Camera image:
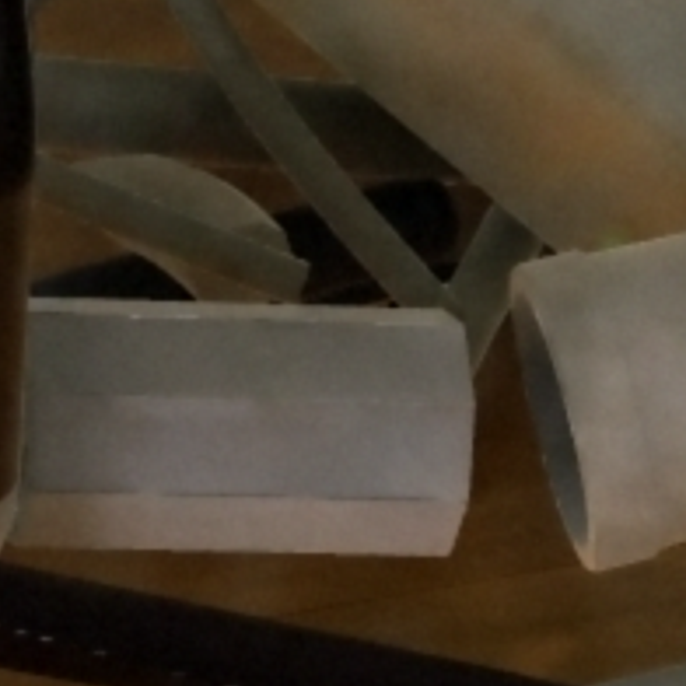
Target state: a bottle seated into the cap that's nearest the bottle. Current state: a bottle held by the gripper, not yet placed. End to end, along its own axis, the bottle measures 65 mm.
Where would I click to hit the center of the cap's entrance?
(551, 419)
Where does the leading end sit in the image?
(445, 432)
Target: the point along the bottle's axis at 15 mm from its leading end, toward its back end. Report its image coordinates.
(199, 425)
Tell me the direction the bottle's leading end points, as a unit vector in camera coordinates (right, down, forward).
[0.96, 0.02, 0.27]
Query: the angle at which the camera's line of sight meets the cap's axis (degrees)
83
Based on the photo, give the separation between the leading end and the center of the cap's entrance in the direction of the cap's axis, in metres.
0.008
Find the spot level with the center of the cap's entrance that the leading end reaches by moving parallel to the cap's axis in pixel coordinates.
(573, 399)
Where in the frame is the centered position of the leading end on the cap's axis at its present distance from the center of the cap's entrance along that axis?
(427, 451)
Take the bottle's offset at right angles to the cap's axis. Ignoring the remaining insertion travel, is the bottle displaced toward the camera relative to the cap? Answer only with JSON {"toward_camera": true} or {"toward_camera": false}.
{"toward_camera": true}
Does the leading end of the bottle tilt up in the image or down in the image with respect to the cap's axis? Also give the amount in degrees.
15 degrees down
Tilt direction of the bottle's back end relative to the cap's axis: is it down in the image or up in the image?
up
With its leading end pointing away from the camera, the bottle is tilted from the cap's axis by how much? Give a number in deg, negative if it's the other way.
7
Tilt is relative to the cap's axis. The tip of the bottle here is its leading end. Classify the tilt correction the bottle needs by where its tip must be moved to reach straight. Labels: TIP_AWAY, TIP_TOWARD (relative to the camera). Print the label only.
TIP_TOWARD
